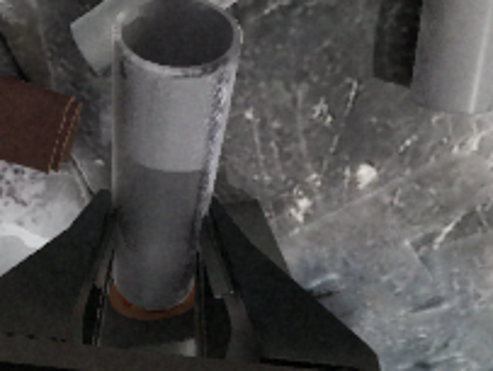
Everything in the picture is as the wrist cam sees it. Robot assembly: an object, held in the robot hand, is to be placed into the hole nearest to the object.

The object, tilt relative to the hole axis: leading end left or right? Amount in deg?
9.2° left
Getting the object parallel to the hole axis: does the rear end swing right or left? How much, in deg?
9.2° left
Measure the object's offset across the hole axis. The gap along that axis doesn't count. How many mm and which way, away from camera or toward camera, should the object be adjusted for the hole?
5 mm away from the camera.
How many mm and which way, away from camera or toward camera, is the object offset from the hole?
5 mm toward the camera.
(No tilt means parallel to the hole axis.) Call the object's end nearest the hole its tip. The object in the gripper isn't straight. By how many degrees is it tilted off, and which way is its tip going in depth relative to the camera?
27.0°, tip away from the camera
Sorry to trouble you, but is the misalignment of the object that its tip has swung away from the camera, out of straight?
Yes
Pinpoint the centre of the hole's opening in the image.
(159, 286)
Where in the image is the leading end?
(153, 273)
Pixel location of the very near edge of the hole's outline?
(165, 311)
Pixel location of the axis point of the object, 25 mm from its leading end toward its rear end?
(158, 229)
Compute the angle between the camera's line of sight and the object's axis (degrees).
30.6
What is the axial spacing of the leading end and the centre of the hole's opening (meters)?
0.009
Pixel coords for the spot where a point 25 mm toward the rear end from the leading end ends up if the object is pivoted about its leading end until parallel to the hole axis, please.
(139, 206)
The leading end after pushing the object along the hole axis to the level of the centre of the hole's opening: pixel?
(158, 294)
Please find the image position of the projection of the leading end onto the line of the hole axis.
(154, 264)
